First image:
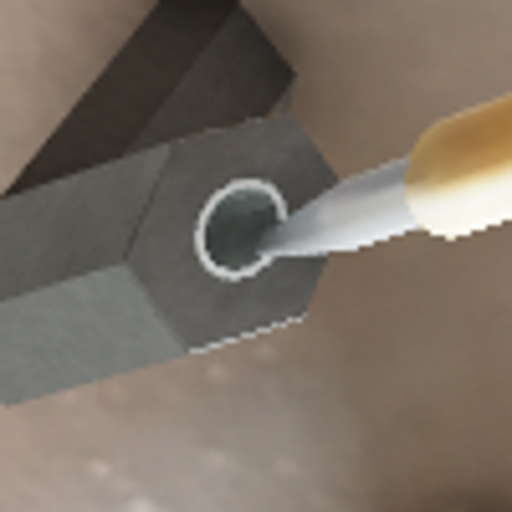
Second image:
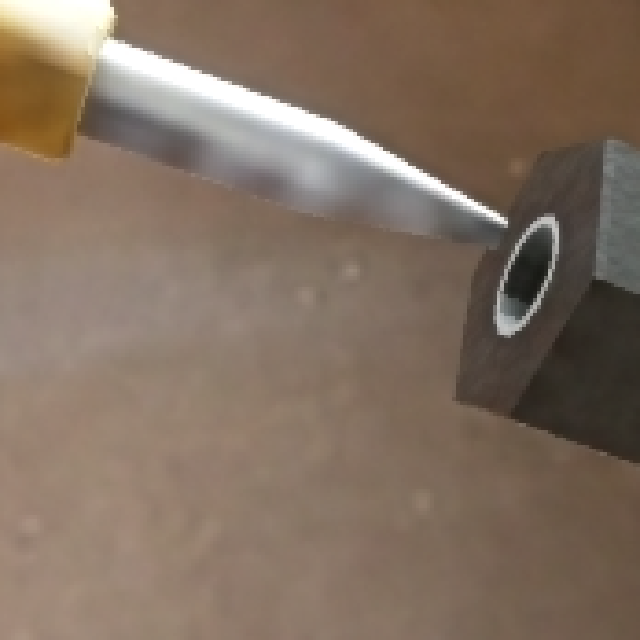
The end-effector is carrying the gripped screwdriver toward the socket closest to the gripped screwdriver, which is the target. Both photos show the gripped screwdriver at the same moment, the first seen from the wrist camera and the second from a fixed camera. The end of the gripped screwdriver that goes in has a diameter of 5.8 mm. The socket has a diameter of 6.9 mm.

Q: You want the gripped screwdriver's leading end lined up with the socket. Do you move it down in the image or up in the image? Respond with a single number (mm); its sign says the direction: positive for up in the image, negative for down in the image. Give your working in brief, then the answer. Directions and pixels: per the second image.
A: Leading end at [499, 234], socket at [526, 275]
Gap along the axis ≈ 2.3 mm
Pushed straight in, it lands at [532, 247]
Its miss has a component of 28.4 px up in the image
Scale that way ≈ 16.02 px/mm
Offset = 28.4 / 16.02 = 1.8 mm
=> -1.8
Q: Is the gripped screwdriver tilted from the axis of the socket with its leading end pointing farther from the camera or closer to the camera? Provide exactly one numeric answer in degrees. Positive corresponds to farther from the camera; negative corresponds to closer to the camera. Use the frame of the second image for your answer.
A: -4
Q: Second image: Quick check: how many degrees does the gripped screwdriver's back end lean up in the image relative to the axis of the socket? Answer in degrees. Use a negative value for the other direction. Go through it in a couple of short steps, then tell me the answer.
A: Leading end at [499, 234]
20 mm back along its center line: [187, 121]
If it were straight, that would be at [193, 108]
The difference has a component of 14.1 px down in the image
At about 17.4 px/mm, that's 14.1 / 17.4 = 0.8 mm
Its back end leans asin(0.8 / 20) = 2° that way, so its leading end points up in the image
=> -2
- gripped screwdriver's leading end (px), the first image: [265, 244]
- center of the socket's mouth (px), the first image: [242, 228]
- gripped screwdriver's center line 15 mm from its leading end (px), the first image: [373, 205]
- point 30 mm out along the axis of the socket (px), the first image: [438, 166]
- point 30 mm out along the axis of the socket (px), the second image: [49, 83]
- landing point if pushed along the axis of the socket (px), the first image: [251, 249]
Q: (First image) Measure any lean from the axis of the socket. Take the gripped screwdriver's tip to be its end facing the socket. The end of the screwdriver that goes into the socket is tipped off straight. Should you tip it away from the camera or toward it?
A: away
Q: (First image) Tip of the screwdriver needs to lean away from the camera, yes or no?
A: Yes
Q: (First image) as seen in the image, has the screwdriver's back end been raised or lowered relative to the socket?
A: it's been raised.
